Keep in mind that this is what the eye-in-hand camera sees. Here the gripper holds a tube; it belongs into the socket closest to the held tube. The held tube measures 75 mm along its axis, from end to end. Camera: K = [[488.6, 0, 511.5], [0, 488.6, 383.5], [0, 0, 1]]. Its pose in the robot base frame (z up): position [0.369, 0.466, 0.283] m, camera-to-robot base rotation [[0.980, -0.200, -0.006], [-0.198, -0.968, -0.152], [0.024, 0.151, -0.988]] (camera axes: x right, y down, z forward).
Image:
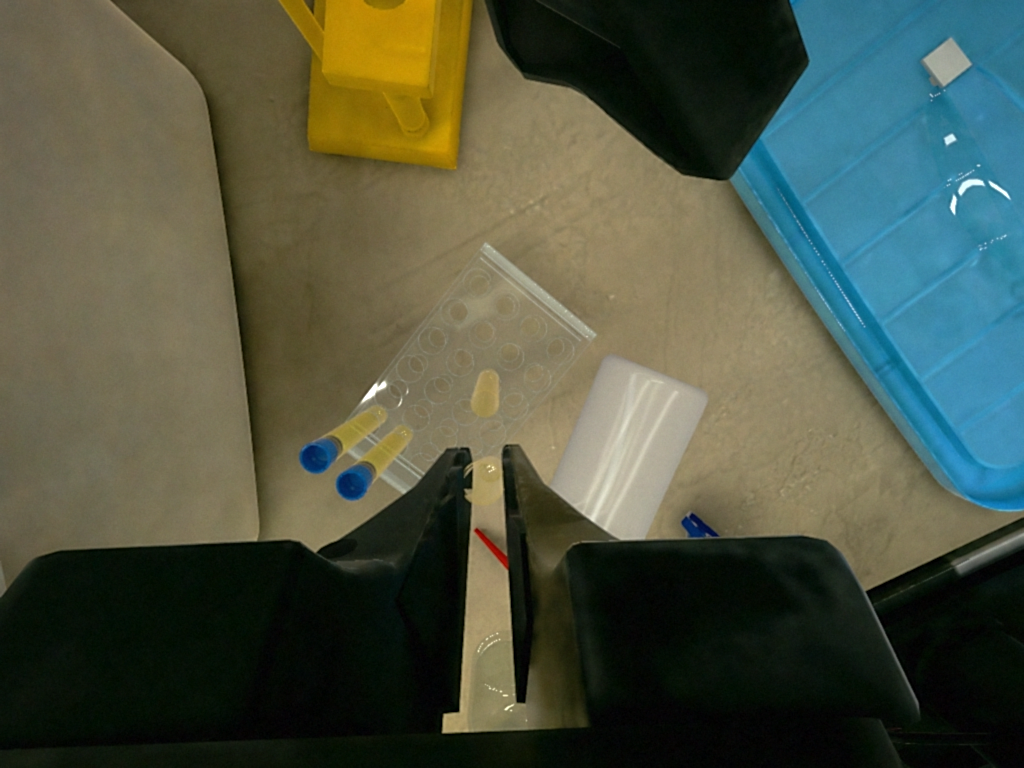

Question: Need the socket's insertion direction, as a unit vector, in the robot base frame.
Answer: [0.00, 0.00, -1.00]
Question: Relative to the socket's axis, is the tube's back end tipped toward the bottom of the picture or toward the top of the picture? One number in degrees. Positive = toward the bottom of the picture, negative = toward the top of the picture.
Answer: -15.9
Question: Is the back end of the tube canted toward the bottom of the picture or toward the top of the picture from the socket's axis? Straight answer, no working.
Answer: Up
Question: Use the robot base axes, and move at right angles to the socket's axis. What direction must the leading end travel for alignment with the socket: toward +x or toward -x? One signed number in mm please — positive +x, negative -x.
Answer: 0.4
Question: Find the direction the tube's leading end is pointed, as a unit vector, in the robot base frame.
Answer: [-0.04, -0.27, -0.96]
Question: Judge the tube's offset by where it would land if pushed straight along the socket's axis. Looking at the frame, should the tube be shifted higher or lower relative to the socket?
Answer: Higher
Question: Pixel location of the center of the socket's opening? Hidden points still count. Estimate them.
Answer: (492, 433)
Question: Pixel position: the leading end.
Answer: (490, 469)
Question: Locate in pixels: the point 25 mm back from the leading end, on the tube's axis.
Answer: (488, 472)
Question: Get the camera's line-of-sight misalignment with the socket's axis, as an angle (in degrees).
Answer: 14.5
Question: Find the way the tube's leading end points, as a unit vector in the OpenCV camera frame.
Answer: [-0.01, 0.13, 0.99]
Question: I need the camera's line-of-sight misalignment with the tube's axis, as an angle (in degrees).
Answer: 3.2
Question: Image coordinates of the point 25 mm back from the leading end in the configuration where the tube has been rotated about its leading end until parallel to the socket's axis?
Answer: (489, 491)
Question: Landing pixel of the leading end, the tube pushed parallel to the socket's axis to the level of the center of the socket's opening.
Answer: (492, 438)
